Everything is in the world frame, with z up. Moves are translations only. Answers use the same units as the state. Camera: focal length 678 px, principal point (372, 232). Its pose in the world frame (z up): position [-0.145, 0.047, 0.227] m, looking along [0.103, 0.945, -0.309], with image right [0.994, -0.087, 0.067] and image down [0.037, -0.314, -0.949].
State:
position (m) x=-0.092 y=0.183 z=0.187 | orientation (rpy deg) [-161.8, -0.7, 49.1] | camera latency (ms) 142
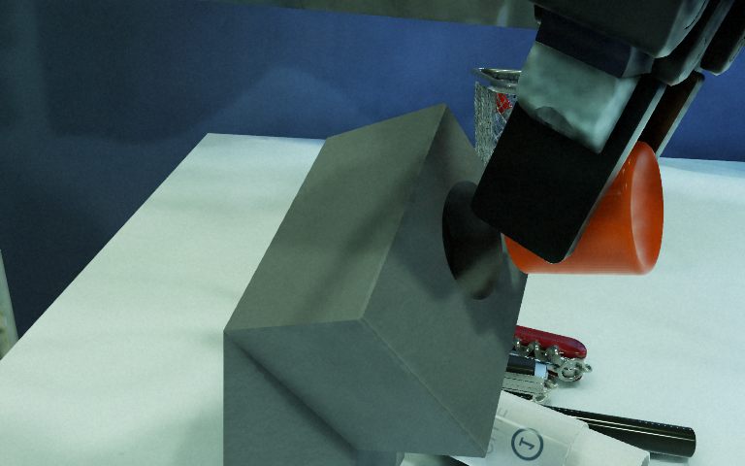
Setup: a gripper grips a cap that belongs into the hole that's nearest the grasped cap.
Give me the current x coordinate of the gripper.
-0.092 m
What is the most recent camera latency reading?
142 ms
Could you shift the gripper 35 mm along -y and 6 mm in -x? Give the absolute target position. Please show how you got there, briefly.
Now at x=-0.092 y=0.183 z=0.187
Move by x=-0.006 y=-0.035 z=0.000
x: -0.092 - 0.006 = -0.098
y: 0.183 - 0.035 = 0.148
z: 0.187 + 0.000 = 0.187
Answer: x=-0.098 y=0.148 z=0.187
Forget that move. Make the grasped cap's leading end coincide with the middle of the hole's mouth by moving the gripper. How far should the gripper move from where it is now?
x=-0.009 y=0.008 z=-0.010
